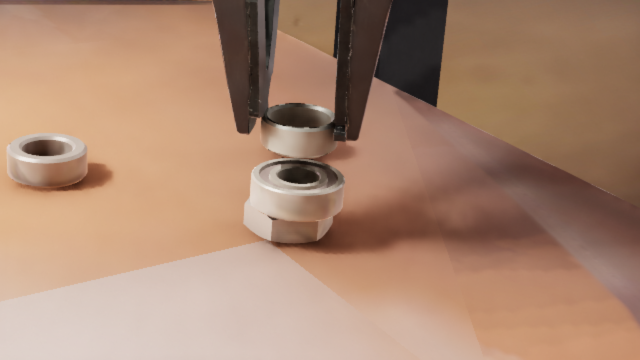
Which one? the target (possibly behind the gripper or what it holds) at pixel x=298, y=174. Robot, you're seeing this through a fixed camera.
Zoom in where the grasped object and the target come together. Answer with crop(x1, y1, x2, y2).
crop(180, 30, 380, 230)
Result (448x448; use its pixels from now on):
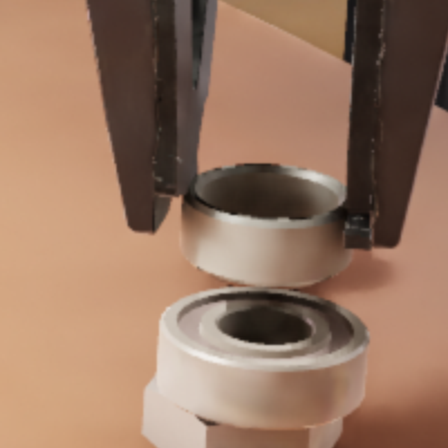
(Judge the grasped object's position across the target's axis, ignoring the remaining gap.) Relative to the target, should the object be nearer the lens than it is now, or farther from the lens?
Nearer
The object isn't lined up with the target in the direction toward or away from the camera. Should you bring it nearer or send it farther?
Nearer
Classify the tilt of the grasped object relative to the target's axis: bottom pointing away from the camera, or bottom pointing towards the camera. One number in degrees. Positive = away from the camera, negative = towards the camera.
1
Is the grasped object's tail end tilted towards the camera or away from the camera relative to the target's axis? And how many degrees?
towards, 1°
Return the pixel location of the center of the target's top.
(265, 323)
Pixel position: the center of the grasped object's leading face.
(265, 255)
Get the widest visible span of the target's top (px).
211 px
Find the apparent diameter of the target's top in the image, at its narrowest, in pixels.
79 px
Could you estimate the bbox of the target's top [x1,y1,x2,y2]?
[159, 284, 370, 365]
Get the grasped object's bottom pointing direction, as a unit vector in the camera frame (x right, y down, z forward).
[-0.07, 0.91, 0.40]
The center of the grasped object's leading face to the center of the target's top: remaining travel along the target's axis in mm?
6.8 mm
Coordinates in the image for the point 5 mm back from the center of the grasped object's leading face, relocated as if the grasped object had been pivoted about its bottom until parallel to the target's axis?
(268, 209)
